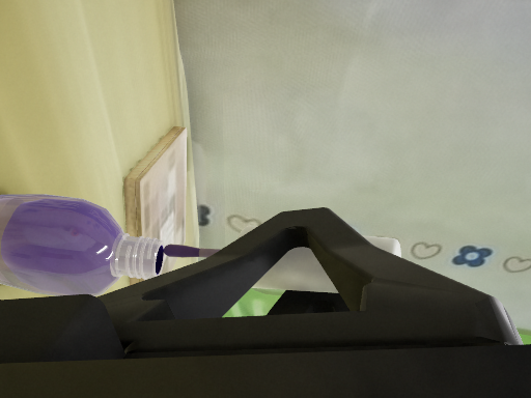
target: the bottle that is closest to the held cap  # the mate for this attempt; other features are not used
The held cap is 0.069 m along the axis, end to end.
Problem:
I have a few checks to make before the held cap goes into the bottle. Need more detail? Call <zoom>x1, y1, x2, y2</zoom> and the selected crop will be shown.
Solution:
<zoom>140, 210, 250, 320</zoom>
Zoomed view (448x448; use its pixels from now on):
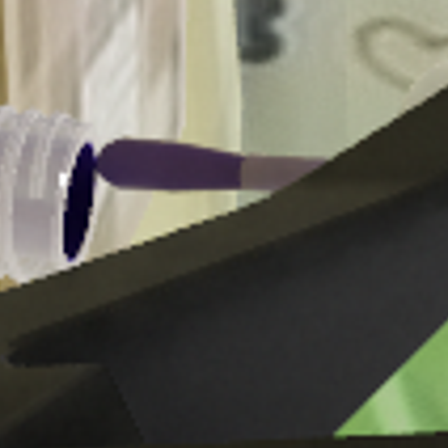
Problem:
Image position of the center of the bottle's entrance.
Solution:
[81, 201]
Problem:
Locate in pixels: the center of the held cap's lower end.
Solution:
[107, 161]
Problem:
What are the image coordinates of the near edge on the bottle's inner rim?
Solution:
[65, 200]
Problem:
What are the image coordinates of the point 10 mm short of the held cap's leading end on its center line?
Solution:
[220, 170]
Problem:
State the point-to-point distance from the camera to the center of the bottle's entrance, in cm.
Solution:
15.1 cm
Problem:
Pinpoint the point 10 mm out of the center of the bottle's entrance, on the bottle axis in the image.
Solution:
[211, 218]
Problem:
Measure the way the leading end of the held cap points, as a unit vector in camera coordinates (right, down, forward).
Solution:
[-0.91, -0.02, 0.41]
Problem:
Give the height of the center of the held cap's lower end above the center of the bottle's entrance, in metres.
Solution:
0.0020 m
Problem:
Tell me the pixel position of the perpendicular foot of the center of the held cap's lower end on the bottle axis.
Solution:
[106, 204]
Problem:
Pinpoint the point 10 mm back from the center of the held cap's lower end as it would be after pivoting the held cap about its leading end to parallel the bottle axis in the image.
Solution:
[239, 178]
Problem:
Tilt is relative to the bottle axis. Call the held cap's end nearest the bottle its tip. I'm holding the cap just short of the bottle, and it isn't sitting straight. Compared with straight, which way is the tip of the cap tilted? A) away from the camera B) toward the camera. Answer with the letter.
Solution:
A
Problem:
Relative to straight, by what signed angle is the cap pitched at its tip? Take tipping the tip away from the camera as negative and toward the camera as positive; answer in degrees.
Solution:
-22°
